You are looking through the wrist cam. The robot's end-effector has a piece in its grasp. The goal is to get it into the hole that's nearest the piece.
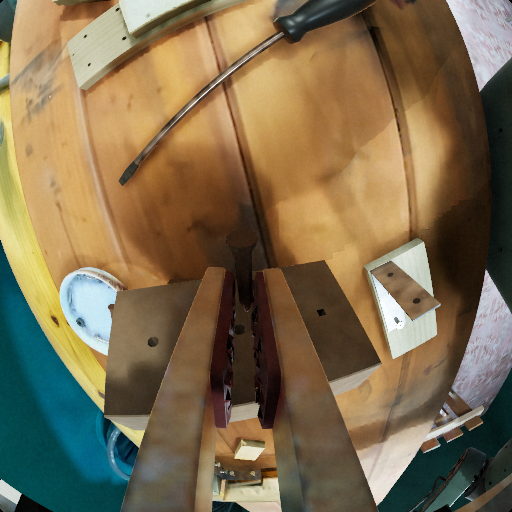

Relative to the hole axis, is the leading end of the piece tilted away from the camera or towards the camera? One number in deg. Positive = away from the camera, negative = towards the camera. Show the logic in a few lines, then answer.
If it were straight, the piece would be seen about 35° from end-on
It's seen about 40° from end-on
Its back end leans 40 - 35 = 5° away from the camera, so its leading end points towards the camera
So: -5
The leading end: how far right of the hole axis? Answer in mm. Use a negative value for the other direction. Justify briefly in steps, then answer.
Leading end at x=246, y=310, hole at x=239, y=329
Gap along the axis ≈ 24.4 mm
Pushed straight in, it lands at x=247, y=345
Its miss has a component of 7.3 px right
Scale that way ≈ 2.46 px/mm
Offset = 7.3 / 2.46 = 3.0 mm
So: 3.0
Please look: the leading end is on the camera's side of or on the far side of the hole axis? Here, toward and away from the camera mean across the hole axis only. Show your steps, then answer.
Leading end at x=246, y=310, hole at x=239, y=329
Gap along the axis ≈ 24.4 mm
Pushed straight in, it lands at x=247, y=345
Its miss has a component of 16.3 px towards the camera
Scale that way ≈ 2.11 px/mm
Offset = 16.3 / 2.11 = 7.7 mm
So: camera's side
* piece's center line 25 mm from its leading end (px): x=242, y=246
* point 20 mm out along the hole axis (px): x=237, y=300
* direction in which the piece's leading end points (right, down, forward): [0.02, 0.80, 0.61]
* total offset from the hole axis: 8.2 mm
